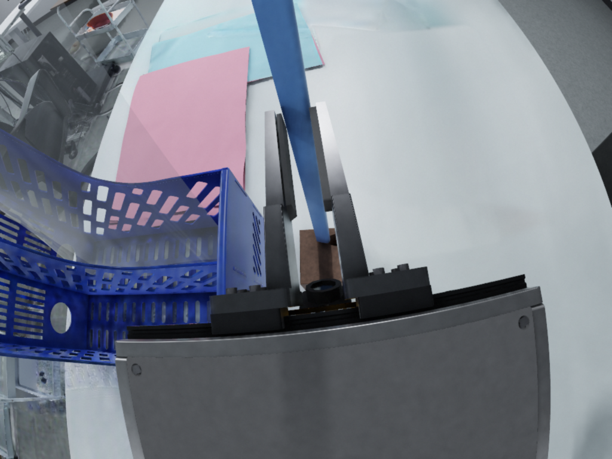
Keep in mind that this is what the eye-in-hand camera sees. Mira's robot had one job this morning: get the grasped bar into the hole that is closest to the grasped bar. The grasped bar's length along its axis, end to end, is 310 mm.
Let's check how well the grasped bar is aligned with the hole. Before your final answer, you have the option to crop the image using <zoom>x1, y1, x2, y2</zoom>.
<zoom>280, 180, 380, 280</zoom>
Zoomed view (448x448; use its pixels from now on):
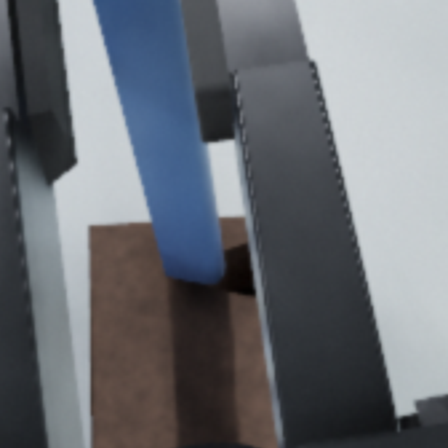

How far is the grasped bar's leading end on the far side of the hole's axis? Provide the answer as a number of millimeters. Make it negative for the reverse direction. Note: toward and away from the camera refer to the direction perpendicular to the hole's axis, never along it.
1.7

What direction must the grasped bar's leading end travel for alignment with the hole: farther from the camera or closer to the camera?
closer

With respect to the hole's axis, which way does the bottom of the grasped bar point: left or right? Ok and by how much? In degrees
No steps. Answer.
left, 1.2°
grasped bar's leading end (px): [195, 267]
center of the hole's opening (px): [238, 269]
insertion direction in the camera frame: [0.13, 0.34, 0.93]
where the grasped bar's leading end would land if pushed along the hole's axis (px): [196, 271]
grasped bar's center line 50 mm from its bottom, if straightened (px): [172, 181]
